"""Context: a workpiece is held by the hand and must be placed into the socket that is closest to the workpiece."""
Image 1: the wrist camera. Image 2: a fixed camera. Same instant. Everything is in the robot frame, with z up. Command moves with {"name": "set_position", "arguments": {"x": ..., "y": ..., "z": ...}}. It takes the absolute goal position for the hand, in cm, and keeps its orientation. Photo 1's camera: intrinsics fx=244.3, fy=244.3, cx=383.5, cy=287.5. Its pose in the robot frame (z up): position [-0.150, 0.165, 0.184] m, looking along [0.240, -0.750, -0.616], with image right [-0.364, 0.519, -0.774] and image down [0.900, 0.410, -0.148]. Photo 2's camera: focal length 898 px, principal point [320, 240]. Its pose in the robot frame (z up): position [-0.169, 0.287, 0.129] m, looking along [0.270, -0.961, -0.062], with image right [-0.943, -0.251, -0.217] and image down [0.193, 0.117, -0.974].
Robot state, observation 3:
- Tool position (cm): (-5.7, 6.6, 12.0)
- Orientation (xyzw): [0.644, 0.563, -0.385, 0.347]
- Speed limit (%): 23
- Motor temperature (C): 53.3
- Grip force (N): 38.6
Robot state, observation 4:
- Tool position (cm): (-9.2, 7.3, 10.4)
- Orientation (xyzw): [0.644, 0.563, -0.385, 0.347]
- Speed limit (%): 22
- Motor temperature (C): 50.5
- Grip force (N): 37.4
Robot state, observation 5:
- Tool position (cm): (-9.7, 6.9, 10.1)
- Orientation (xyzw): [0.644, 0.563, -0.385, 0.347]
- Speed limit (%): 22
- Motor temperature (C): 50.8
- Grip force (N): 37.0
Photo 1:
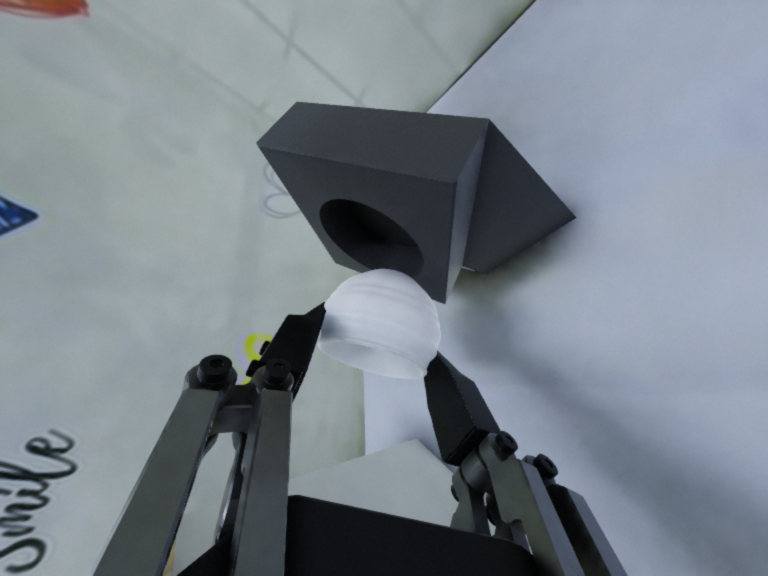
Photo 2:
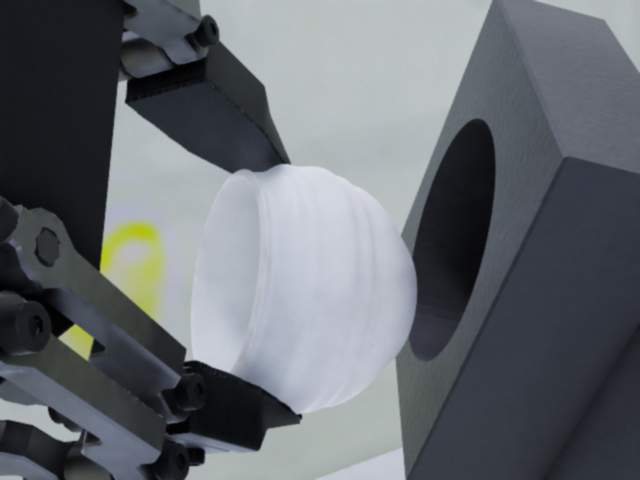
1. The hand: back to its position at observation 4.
{"name": "set_position", "arguments": {"x": -9.2, "y": 7.3, "z": 10.4}}
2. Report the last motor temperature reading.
50.8 C
